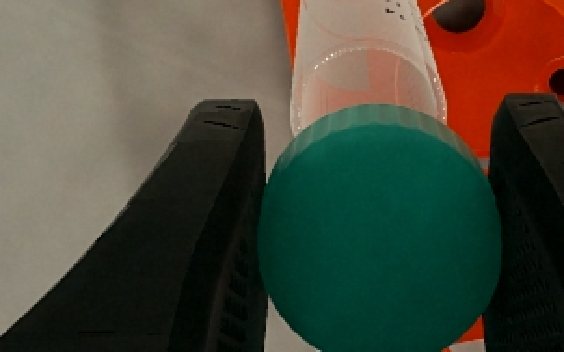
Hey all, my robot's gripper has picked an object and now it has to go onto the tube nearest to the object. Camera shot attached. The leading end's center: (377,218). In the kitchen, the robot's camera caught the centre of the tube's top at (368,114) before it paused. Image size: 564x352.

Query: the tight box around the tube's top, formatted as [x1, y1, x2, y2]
[290, 38, 447, 189]
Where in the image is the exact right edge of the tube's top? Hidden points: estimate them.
(447,106)
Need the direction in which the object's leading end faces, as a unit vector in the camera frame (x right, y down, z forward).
[0.03, -0.06, 1.00]
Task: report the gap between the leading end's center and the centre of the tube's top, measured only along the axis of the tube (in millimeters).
19.4
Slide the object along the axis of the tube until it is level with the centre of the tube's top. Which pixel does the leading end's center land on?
(369,148)
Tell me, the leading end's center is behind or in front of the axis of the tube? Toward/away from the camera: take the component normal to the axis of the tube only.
Behind
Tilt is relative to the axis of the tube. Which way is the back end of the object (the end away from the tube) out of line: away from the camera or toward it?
Toward it
